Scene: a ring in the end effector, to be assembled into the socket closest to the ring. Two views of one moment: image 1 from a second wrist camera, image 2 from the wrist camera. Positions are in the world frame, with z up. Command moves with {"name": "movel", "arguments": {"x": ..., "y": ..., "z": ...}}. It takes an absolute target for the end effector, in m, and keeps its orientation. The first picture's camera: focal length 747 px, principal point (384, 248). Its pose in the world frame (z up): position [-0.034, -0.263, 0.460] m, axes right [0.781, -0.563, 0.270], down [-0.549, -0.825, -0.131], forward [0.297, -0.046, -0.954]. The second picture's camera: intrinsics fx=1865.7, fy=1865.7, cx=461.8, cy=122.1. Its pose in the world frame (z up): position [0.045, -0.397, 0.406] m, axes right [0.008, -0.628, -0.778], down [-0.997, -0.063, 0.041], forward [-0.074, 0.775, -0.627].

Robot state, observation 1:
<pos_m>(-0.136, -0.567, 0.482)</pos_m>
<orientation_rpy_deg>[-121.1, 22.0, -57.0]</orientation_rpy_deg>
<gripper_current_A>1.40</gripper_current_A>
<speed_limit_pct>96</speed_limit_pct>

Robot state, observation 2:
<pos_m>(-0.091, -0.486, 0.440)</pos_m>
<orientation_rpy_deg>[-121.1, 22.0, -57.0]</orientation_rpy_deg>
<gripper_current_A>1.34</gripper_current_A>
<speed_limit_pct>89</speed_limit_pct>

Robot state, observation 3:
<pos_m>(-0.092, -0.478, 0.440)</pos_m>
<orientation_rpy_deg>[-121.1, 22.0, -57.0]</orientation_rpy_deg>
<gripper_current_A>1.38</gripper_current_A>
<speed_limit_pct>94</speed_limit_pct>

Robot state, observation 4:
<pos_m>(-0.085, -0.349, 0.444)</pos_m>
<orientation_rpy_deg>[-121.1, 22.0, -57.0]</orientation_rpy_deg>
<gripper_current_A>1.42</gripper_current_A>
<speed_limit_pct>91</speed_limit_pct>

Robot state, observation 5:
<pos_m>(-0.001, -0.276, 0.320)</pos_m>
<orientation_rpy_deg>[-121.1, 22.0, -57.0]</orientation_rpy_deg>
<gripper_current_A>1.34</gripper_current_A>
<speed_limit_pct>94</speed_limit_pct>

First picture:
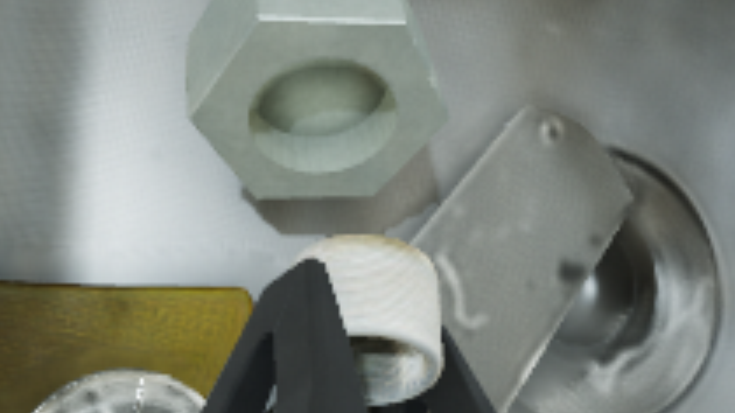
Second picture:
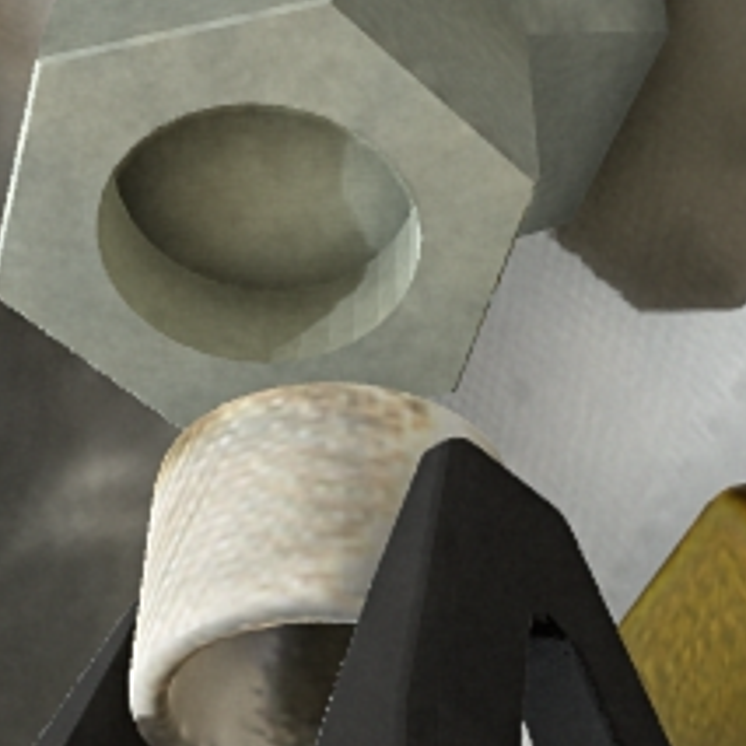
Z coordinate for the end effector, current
0.320

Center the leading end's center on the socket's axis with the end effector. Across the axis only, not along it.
{"name": "movel", "arguments": {"x": -0.003, "y": -0.270, "z": 0.327}}

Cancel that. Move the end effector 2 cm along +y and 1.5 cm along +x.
{"name": "movel", "arguments": {"x": 0.014, "y": -0.256, "z": 0.320}}

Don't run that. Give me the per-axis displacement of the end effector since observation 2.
(0.090, 0.210, -0.120)
